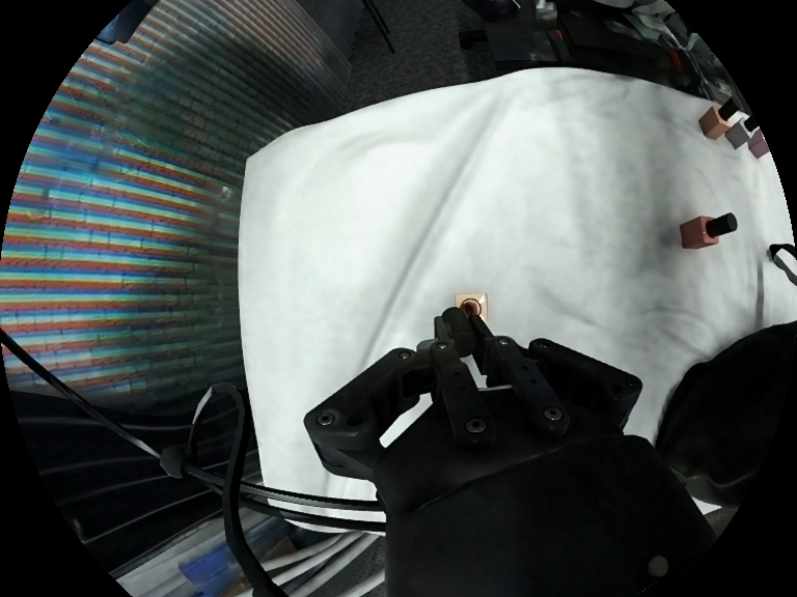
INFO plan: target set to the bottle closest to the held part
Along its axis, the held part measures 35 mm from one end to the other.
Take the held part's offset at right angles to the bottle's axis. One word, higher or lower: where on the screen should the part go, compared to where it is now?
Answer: higher

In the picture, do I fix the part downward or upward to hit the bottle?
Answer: Fix it upward in the picture.

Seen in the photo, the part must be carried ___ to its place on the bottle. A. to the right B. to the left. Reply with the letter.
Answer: A

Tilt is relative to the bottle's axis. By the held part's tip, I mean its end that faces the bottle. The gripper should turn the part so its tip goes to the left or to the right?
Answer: So the tip goes to the right.

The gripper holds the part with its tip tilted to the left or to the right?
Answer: The tip is tilted to the left.

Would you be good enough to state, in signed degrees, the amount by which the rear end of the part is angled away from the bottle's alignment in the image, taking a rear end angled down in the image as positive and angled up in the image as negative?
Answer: +23°

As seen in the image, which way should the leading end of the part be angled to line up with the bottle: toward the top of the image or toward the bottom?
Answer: bottom
